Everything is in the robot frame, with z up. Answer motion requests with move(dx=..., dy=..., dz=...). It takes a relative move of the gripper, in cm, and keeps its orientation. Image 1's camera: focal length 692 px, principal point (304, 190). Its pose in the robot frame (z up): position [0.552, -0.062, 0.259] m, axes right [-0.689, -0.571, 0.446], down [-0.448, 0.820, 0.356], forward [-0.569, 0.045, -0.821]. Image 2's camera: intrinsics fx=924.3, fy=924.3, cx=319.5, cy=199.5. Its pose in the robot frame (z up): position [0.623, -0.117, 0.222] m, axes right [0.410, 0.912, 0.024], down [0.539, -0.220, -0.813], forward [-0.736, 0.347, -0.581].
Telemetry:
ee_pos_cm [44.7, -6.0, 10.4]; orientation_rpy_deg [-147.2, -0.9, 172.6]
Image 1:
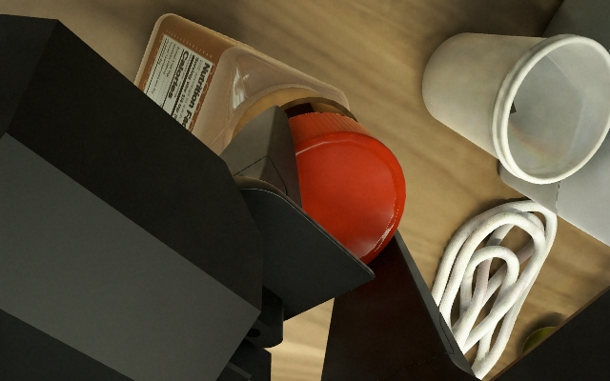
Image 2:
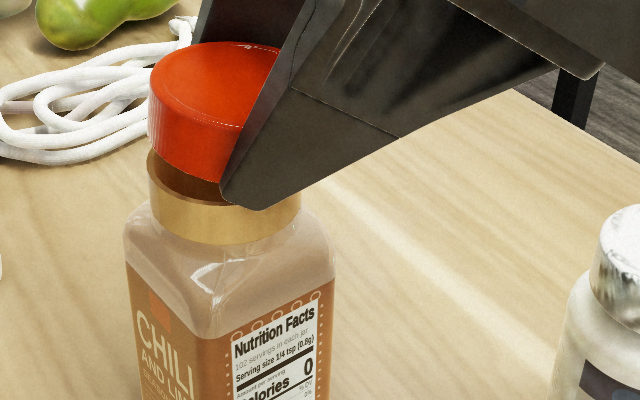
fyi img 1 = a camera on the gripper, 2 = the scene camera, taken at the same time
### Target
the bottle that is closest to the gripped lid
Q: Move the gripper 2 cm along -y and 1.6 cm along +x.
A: move(dx=1.6, dy=-2.0, dz=0.0)
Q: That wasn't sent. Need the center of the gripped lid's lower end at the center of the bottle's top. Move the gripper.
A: move(dx=0.3, dy=-0.5, dz=-0.4)
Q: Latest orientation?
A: [-147.2, -0.9, 172.6]
